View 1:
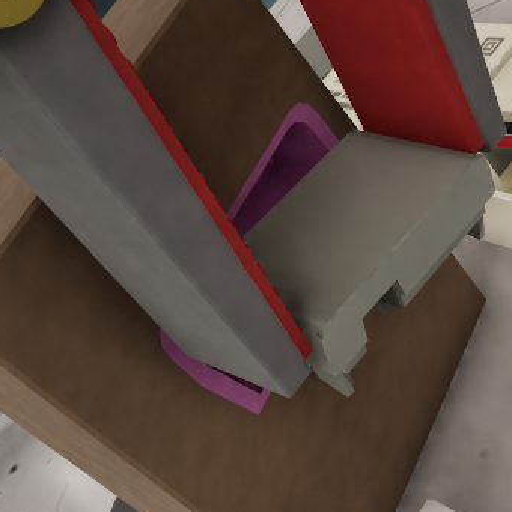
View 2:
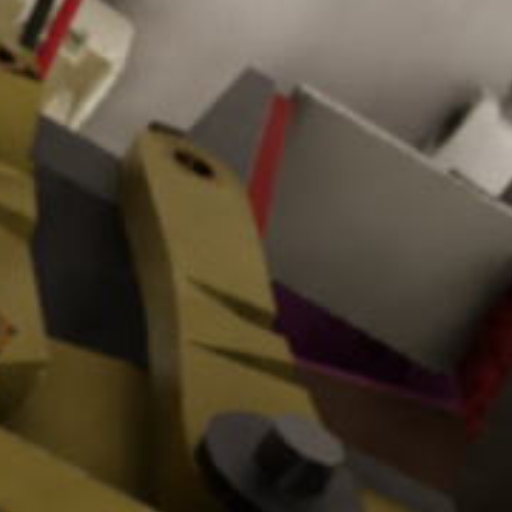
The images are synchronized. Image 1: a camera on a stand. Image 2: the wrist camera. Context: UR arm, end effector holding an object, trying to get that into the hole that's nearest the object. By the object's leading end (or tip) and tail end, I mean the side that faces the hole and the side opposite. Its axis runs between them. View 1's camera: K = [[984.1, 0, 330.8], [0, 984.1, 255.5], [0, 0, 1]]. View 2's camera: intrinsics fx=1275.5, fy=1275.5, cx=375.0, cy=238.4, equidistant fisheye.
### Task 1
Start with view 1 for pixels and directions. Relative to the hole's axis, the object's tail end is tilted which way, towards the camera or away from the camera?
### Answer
Away
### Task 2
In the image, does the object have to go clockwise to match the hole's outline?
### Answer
No.
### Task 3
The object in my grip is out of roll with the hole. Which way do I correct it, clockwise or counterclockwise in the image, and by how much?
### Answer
Counterclockwise, by 10°.
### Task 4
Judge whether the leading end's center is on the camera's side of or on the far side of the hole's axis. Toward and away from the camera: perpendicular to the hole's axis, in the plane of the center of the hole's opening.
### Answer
Camera's side
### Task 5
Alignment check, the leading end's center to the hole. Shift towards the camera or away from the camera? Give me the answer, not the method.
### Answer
Away
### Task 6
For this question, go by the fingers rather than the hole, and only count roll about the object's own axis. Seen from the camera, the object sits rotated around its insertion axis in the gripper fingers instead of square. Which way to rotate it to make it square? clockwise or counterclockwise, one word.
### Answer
counterclockwise
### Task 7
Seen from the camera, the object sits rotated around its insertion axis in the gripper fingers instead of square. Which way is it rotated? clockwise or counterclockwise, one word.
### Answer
clockwise
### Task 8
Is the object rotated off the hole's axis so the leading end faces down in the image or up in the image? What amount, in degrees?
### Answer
Up, 15 degrees
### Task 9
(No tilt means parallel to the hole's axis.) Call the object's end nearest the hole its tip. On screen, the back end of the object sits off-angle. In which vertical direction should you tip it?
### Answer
Up
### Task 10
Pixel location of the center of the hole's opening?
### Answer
[276, 255]
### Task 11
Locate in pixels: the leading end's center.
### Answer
[299, 239]
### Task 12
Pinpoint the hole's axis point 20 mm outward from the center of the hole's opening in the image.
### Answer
[369, 254]
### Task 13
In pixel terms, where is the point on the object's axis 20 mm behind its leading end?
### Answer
[396, 270]
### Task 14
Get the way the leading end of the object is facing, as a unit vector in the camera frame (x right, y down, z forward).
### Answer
[-0.73, -0.24, 0.64]
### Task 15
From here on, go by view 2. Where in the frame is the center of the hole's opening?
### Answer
[320, 325]
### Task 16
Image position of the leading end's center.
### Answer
[330, 296]
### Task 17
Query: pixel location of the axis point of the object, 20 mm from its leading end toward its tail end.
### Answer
[402, 180]
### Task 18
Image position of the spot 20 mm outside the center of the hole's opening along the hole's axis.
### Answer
[371, 213]
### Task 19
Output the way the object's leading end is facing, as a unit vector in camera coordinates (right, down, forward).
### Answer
[-0.52, 0.83, 0.20]
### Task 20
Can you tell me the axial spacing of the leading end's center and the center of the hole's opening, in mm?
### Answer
6.7 mm
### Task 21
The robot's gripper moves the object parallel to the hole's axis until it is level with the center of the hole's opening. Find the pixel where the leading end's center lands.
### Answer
[314, 332]
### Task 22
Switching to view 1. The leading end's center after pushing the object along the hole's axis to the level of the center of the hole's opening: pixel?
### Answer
[269, 240]
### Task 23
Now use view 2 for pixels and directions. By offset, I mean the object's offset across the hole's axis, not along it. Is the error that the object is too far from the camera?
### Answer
No
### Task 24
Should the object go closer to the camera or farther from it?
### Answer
Farther
